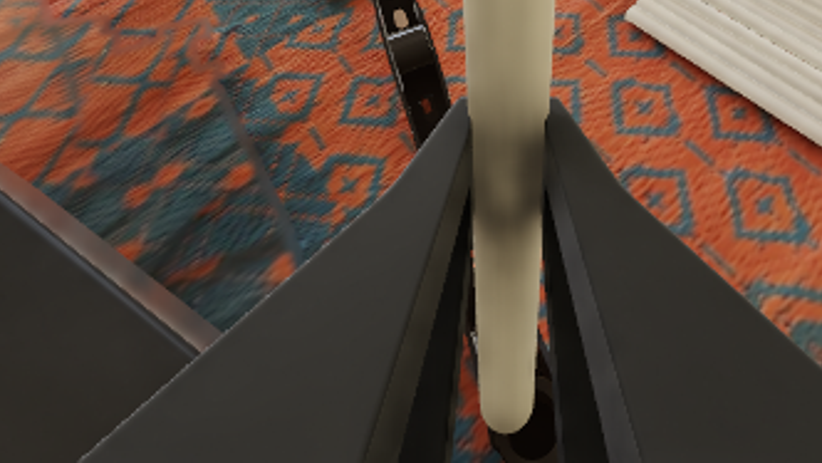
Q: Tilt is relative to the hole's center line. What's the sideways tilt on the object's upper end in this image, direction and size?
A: Right, 4°
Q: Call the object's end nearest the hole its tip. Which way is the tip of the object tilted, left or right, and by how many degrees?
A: Left, 4 degrees
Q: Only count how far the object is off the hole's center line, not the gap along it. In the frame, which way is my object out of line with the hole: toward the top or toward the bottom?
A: top
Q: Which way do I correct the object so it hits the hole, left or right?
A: right
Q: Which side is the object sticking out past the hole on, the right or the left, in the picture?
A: left
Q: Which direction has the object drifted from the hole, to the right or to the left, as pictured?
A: It has drifted to the left.
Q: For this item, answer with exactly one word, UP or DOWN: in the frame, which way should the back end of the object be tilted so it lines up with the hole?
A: DOWN
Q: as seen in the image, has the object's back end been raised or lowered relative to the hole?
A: it's been raised.
